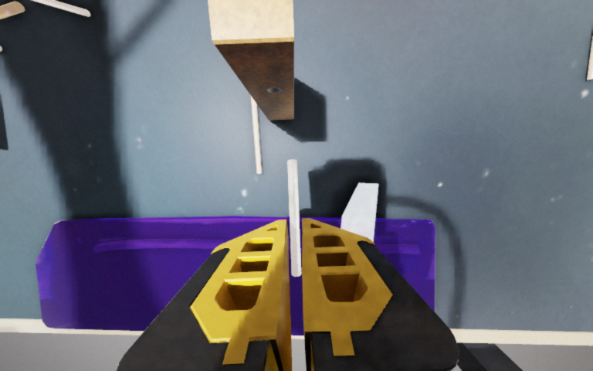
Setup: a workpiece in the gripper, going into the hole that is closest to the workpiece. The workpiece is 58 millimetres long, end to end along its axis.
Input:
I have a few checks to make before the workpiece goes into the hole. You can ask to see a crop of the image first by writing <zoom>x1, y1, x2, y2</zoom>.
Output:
<zoom>210, 50, 410, 250</zoom>
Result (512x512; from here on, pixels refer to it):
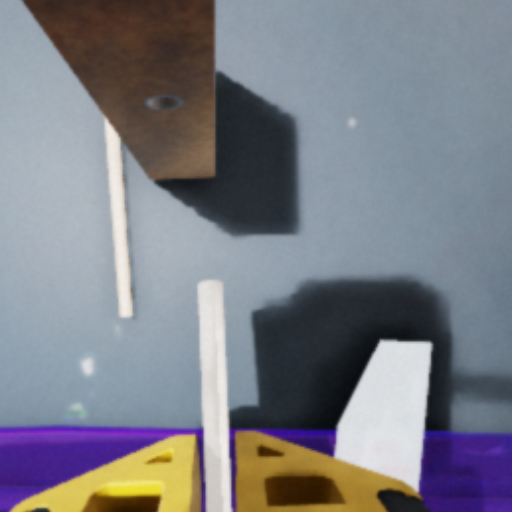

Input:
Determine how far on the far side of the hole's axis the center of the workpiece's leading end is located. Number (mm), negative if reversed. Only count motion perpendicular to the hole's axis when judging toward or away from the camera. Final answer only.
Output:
+8.2

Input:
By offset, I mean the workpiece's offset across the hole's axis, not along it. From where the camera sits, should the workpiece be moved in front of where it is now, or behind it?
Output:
in front

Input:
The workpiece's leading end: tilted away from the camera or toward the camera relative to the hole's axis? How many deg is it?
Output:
away, 13 degrees

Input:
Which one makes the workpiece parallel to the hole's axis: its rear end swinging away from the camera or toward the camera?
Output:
away

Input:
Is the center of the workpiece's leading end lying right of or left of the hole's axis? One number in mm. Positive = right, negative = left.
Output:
+7.0

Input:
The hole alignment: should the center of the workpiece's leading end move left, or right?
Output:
left

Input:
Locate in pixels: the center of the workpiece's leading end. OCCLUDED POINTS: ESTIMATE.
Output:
(210, 282)

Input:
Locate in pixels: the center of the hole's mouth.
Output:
(163, 103)

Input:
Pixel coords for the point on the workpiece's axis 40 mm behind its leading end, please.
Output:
(218, 484)

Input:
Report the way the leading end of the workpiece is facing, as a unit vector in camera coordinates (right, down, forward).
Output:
[-0.04, -1.00, 0.07]

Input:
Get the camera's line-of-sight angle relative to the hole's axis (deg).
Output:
72 degrees

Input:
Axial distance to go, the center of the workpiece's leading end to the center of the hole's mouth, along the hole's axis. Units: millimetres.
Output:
31.3 mm

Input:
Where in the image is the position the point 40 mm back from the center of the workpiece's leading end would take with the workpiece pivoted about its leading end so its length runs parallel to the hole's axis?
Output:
(218, 469)

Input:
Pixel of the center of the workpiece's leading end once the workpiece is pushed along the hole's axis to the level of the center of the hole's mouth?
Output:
(202, 117)
